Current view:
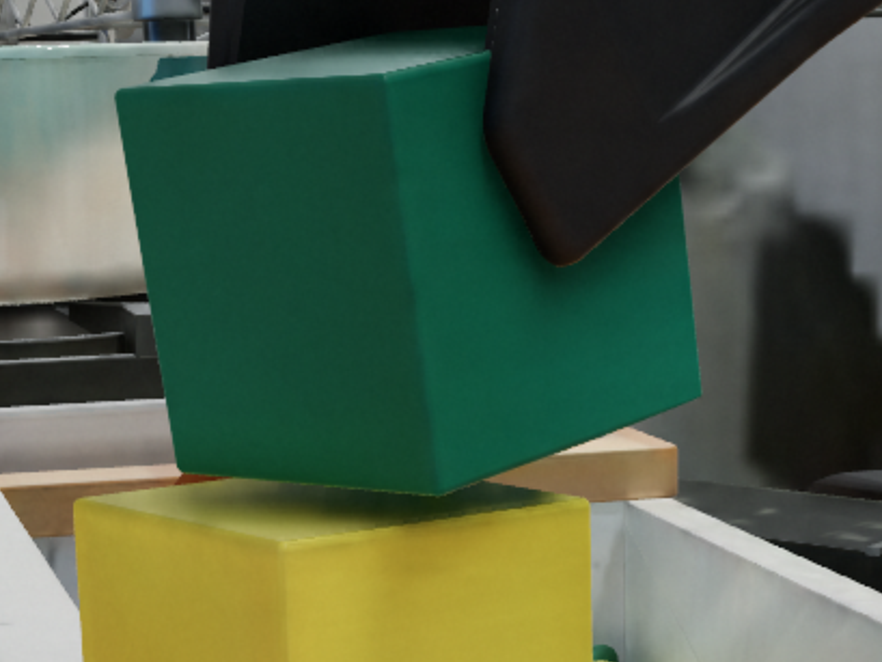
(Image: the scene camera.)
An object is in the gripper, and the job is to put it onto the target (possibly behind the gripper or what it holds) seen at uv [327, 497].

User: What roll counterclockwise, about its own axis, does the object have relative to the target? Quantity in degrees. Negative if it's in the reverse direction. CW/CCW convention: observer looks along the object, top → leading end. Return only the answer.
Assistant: +8.6

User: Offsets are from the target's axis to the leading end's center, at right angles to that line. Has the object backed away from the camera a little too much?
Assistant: Yes

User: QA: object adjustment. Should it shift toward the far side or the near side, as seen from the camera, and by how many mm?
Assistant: Near side, 2.3 mm

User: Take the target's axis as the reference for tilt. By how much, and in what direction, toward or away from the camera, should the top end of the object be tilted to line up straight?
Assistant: 4.1° away from the camera

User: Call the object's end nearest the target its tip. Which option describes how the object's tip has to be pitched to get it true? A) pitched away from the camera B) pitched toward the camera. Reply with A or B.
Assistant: B

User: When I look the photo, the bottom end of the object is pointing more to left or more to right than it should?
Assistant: right

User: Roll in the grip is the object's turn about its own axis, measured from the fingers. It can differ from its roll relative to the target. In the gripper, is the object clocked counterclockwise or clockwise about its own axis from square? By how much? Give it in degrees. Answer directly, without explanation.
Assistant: counterclockwise, 2.6 deg
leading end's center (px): [440, 438]
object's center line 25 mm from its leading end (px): [394, 105]
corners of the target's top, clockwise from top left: [66, 497], [368, 459], [596, 497], [278, 543]
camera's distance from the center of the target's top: 21.6 cm
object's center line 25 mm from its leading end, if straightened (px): [430, 101]
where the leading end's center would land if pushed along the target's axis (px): [441, 489]
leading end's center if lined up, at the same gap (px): [325, 445]
